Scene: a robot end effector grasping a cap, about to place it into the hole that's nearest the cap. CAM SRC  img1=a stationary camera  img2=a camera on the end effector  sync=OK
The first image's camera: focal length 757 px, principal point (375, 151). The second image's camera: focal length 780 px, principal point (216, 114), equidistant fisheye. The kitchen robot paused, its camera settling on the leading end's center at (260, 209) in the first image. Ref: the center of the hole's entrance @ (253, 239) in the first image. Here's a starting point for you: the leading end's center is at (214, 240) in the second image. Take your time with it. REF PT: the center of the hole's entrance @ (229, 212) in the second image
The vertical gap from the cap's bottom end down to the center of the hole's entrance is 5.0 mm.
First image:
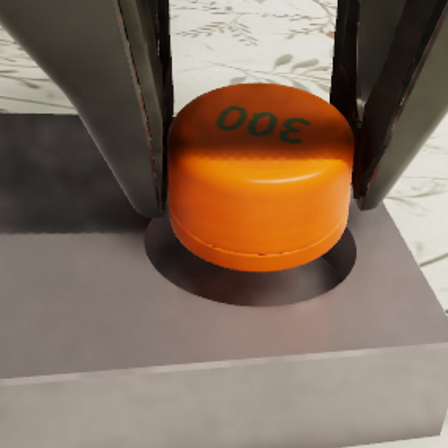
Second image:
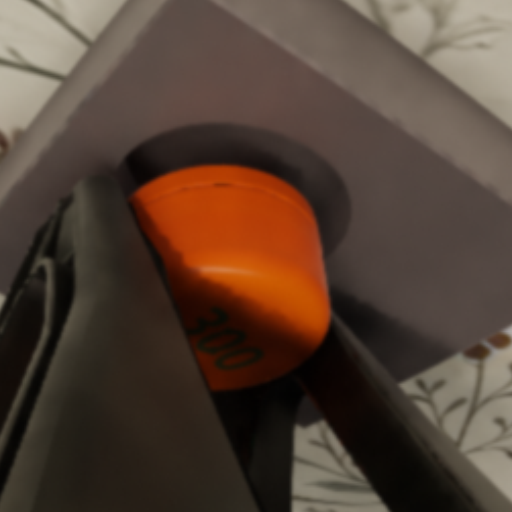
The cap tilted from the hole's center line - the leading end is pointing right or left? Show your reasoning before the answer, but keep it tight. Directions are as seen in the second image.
Leading end at (214, 240)
10 mm back along its center line: (217, 293)
If it were straight, that would be at (206, 296)
The difference has a component of 10.9 px right
At about 7.27 px/mm, that's 10.9 / 7.27 = 1.5 mm
Its tail end leans asin(1.5 / 10) = 9° that way, so its leading end points left
Final answer: left

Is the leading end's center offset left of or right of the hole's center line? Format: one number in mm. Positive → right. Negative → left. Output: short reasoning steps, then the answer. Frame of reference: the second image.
Leading end at (214, 240), hole at (229, 212)
Gap along the axis ≈ 5.0 mm
Pushed straight in, it lands at (217, 214)
Its miss has a component of 11.6 px left
Scale that way ≈ 6.68 px/mm
Offset = 11.6 / 6.68 = 1.7 mm
Final answer: -1.7

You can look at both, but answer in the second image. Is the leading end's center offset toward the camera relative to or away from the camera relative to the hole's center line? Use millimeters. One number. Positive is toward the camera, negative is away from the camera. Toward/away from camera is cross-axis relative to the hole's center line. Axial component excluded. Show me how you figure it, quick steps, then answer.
The second image: leading end at (214, 240), hole at (229, 212)
The first image: leading end at (260, 209), hole at (253, 239)
Let g be the gap along the axis, d the offset away from the second image's camera, and s the offset to the right in the second image
s ≈ -1.7 mm
In the second image it looks 4.4 mm out along the axis: 0.76 g + 0.65 d + 0.01 s = 4.4
In the first image it looks 0.6 mm across the axis (right is positive): -0.69 d - 0.73 s = 0.6
Solving: g = 5.0 mm, d = 0.9 mm
Final answer: -0.9

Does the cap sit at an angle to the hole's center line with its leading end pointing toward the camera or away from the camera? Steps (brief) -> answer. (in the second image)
If it were straight, the cap would be seen about 52° from end-on
It's seen about 48° from end-on
Its tail end leans 52 - 48 = 4° toward the camera, so its leading end points away from the camera
Final answer: away
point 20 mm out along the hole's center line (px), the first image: (264, 136)
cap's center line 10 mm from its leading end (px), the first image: (261, 164)
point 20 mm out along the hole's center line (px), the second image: (215, 324)
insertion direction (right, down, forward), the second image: [0.11, -0.67, 0.74]
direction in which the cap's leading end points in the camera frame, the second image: [-0.05, -0.62, 0.78]
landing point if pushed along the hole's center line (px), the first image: (257, 233)

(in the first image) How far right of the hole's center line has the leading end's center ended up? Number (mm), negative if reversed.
0.6
